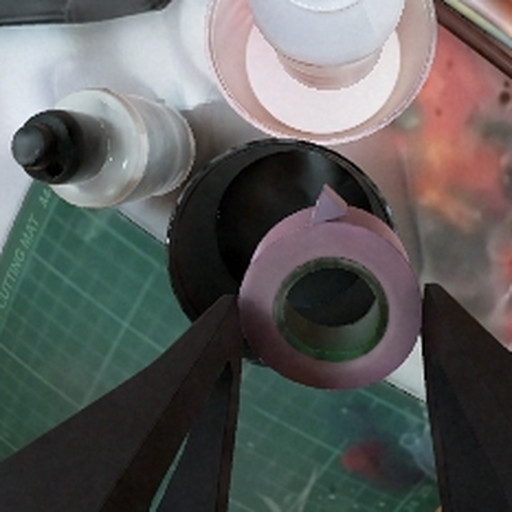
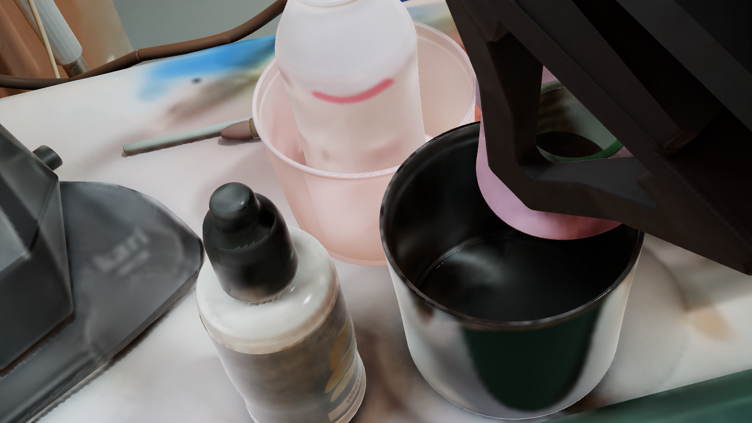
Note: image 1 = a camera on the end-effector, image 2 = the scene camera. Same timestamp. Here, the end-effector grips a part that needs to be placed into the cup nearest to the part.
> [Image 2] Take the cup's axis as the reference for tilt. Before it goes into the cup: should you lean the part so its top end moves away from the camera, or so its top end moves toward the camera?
away
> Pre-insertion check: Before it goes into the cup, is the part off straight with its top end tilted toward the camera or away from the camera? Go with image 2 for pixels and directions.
Its top end is tilted 3° toward the camera.
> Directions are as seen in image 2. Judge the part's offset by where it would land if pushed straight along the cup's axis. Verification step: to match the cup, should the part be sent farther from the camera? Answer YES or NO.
NO
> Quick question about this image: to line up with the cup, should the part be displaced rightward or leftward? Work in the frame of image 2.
It should be displaced leftward.
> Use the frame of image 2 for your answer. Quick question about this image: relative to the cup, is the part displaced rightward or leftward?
It's displaced rightward.
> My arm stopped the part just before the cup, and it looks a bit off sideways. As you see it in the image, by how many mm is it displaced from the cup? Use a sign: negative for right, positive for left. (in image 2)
-12.3 mm
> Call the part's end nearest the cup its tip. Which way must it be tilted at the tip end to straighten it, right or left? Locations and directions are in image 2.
right
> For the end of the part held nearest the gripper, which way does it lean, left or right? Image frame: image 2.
right
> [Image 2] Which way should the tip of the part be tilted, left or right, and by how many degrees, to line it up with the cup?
Right, 3 degrees
